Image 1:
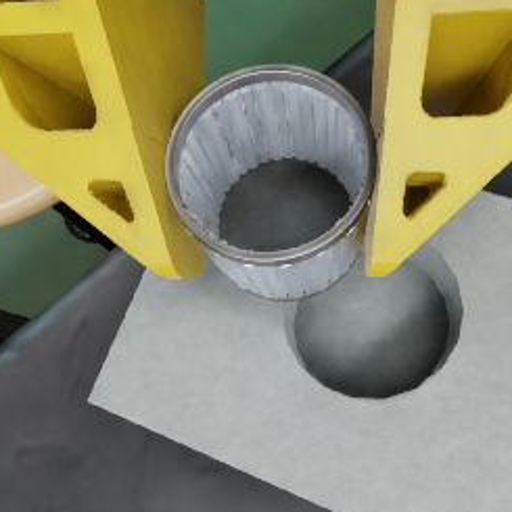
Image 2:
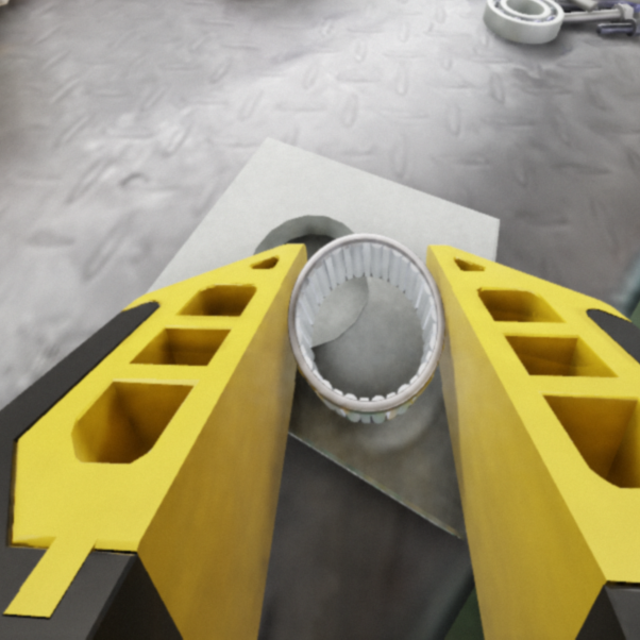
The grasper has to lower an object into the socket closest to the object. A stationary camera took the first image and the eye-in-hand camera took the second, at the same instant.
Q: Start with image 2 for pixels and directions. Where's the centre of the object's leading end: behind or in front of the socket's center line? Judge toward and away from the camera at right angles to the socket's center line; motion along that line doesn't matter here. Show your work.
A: Image 2: leading end at [367, 337], socket at [308, 272]
Image 1: leading end at [287, 227], socket at [370, 310]
Let g be the gap along the axis, d the offset away from image 2's camera, and s the offset to the right in image 2
s ≈ 15.0 mm
In image 2 it looks -17.4 mm out along the axis: 0.36 g + 0.92 d - 0.17 s = -17.4
In image 1 it looks 16.3 mm out along the axis: 0.25 g - 0.96 d - 0.14 s = 16.3
Solving: g = 4.6 mm, d = -18.0 mm
Answer: in front

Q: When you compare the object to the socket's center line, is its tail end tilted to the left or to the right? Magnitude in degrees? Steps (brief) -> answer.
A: Leading end at [367, 337]
20 mm back along its center line: [365, 311]
If it were straight, that would be at [371, 311]
The difference has a component of 6.5 px to the left
At about 4.75 px/mm, that's 6.5 / 4.75 = 1.4 mm
Its tail end leans asin(1.4 / 20) = 4° that way, so its leading end points to the right
Answer: 4° left

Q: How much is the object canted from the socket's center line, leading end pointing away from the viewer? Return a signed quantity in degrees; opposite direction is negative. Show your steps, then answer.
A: Leading end at [367, 337]
20 mm back along its center line: [365, 311]
If it were straight, that would be at [371, 311]
The difference has a component of 0.8 px away from the viewer
At about 5.41 px/mm, that's 0.8 / 5.41 = 0.1 mm
Its tail end leans asin(0.1 / 20) = 0° that way
Answer: 0
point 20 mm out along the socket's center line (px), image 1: [372, 277]
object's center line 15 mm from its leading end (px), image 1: [276, 186]
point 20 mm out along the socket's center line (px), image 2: [303, 241]
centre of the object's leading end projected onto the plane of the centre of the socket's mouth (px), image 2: [366, 342]
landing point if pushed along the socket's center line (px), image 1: [291, 236]

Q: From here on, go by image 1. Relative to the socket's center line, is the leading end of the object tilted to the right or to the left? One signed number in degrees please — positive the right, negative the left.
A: -4

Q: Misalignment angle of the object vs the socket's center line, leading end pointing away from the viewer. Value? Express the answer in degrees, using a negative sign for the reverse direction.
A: 1
